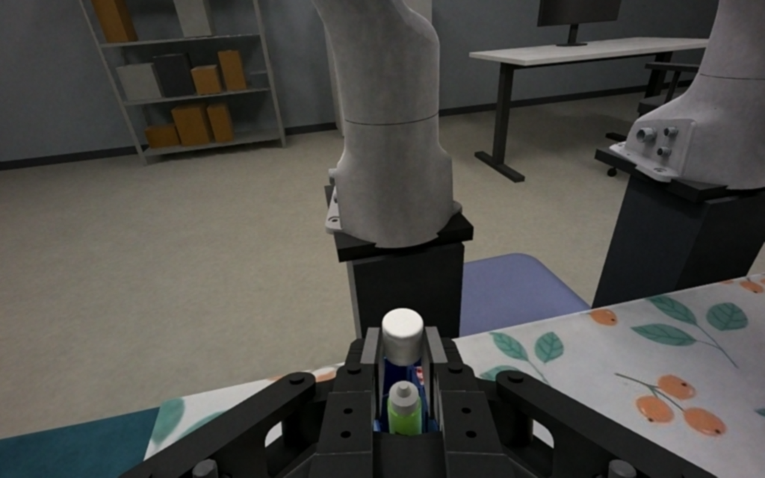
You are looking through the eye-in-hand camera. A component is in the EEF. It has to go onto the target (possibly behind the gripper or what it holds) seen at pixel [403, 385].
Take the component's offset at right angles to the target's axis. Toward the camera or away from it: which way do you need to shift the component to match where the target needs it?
Away

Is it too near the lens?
Yes

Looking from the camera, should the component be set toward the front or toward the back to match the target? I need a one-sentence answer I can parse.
It should be set toward the back.
